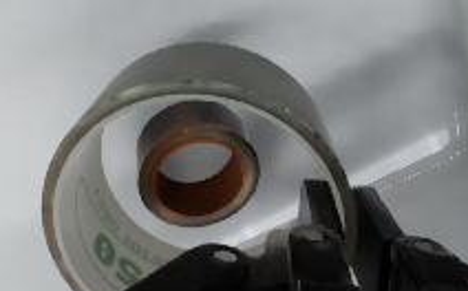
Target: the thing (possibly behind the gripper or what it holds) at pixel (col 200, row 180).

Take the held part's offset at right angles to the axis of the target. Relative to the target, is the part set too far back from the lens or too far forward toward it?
Too far forward toward the lens, 15.7 mm.

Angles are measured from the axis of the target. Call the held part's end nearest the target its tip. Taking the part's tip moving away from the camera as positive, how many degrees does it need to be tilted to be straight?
-10.8°

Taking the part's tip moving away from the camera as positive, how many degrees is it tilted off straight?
10.8°

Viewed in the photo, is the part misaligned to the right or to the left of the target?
Right

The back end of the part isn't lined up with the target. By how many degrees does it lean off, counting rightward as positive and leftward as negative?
-9.5°

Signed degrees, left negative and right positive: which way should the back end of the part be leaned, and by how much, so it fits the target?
+9.5°

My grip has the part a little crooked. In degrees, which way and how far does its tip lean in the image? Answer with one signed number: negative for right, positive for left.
-9.5°
